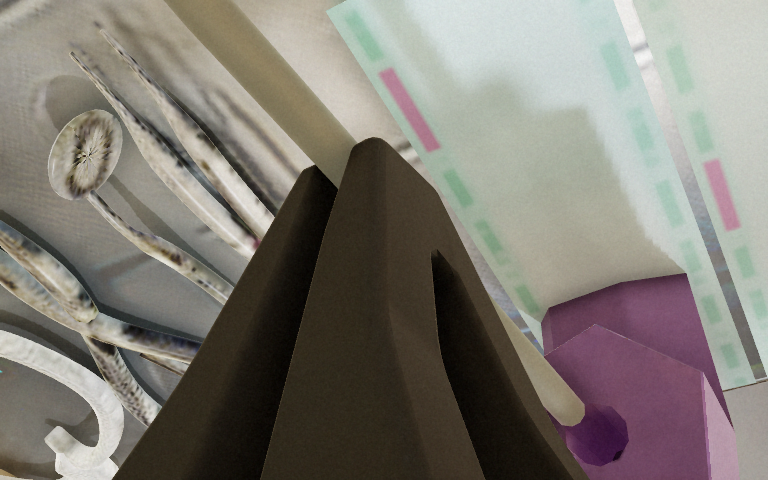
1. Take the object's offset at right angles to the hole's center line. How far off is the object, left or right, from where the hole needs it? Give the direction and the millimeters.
1.8 mm left

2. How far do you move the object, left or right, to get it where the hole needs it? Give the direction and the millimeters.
1.8 mm right

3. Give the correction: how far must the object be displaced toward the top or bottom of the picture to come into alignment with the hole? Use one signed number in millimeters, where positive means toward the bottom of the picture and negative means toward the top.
+1.8 mm

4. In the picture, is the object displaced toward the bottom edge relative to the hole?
No

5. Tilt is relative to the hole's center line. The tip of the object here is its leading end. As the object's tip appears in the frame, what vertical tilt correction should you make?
Tip tilted up

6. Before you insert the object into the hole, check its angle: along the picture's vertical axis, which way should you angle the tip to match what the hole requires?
Up

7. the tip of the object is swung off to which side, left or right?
right
